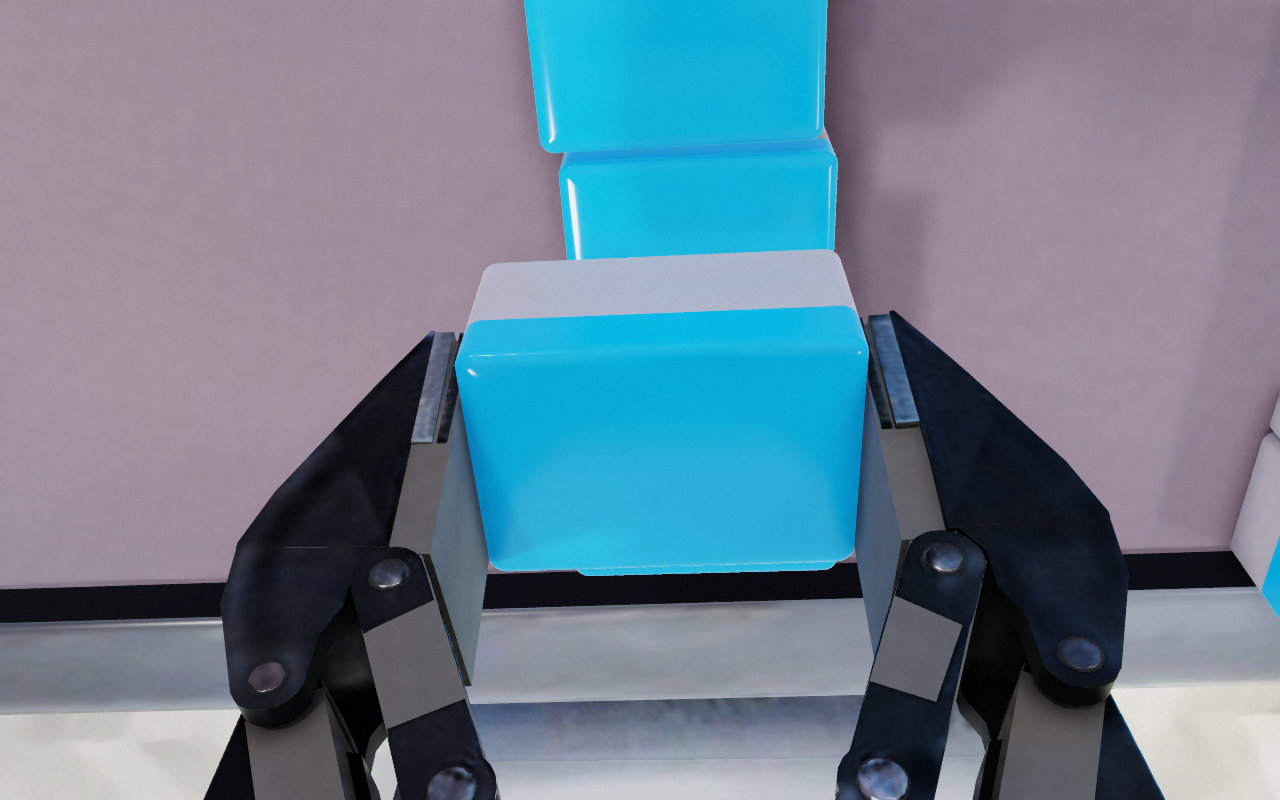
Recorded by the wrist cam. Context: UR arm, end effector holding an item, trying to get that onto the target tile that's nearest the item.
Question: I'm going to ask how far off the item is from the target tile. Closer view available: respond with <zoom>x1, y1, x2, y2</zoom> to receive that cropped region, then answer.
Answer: <zoom>320, 0, 940, 620</zoom>
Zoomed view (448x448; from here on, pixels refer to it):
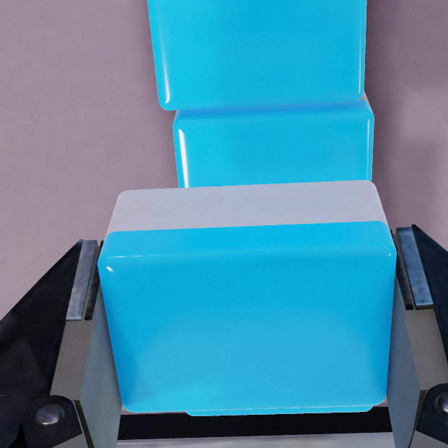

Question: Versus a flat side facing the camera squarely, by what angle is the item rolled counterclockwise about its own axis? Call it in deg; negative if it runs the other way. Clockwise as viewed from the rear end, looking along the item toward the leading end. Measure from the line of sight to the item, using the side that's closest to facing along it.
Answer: +2

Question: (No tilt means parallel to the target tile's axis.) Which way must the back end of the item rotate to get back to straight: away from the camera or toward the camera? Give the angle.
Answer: Toward the camera, 2°

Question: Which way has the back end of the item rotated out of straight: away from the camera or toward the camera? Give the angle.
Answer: Away from the camera, 2°

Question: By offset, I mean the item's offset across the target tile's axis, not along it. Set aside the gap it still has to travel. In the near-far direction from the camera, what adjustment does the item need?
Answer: Move it farther from the camera.

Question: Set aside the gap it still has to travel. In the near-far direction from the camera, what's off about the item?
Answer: It's too near the camera.

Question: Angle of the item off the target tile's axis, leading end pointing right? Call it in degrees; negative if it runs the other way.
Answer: -1

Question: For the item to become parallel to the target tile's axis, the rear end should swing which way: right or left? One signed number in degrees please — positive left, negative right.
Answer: +1

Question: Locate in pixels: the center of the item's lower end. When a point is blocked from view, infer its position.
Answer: [249, 261]

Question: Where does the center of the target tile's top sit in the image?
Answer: [274, 182]

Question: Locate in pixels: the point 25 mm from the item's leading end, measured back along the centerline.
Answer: [249, 332]

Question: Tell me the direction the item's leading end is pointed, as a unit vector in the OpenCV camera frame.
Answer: [0.02, -0.55, 0.83]

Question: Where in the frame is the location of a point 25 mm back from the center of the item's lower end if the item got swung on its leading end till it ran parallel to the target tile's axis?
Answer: [247, 328]

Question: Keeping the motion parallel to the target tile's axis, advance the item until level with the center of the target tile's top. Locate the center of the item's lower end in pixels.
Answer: [251, 174]

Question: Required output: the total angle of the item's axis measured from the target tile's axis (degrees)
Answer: 2°
